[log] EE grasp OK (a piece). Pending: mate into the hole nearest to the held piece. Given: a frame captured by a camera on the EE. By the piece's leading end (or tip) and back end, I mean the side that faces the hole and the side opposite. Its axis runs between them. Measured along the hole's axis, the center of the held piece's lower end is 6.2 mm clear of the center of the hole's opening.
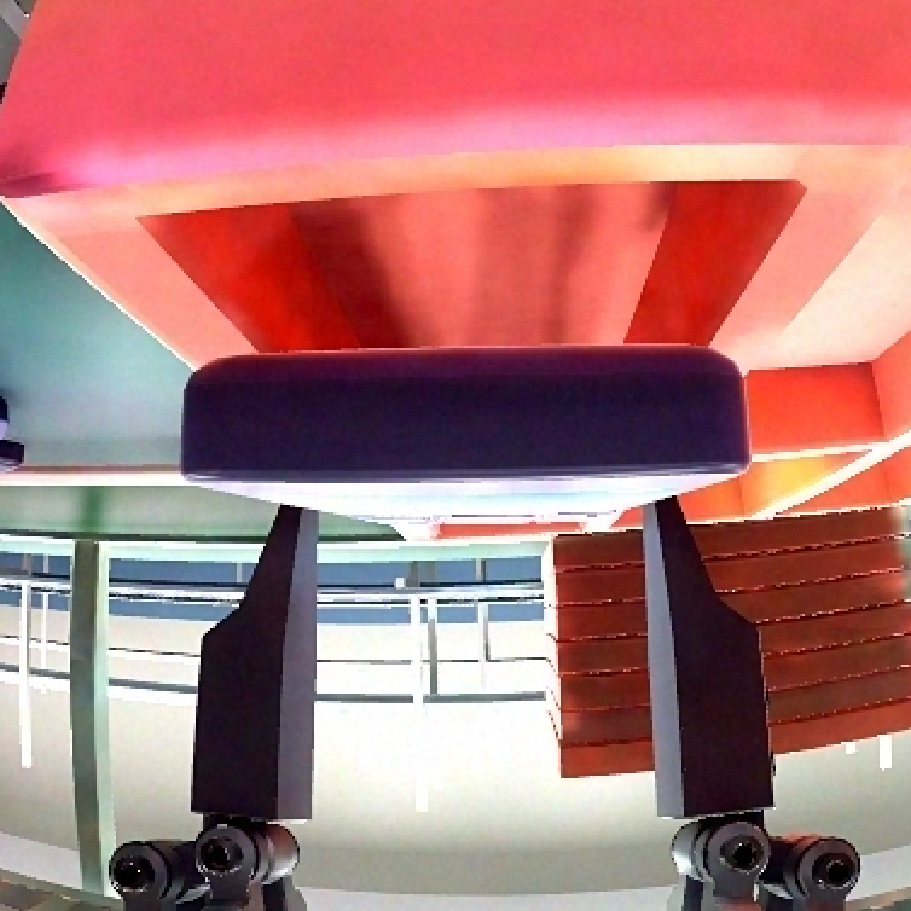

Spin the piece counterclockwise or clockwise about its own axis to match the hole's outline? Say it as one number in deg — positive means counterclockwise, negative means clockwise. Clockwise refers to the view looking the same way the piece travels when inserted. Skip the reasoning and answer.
1
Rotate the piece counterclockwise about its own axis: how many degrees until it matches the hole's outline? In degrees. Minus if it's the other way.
1
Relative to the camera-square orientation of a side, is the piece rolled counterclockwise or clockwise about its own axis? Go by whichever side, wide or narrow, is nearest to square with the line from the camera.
Counterclockwise
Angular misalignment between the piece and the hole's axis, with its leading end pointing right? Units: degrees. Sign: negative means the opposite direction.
1
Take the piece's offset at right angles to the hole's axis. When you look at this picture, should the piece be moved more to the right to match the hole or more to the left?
right
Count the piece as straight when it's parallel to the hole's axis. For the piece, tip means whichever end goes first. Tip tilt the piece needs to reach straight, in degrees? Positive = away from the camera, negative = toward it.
+5°
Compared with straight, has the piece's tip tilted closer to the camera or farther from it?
Closer to the camera.
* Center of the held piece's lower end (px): [479, 434]
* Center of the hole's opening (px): [493, 397]
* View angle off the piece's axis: 82°
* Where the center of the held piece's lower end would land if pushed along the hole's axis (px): [477, 399]
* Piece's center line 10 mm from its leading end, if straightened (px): [481, 491]
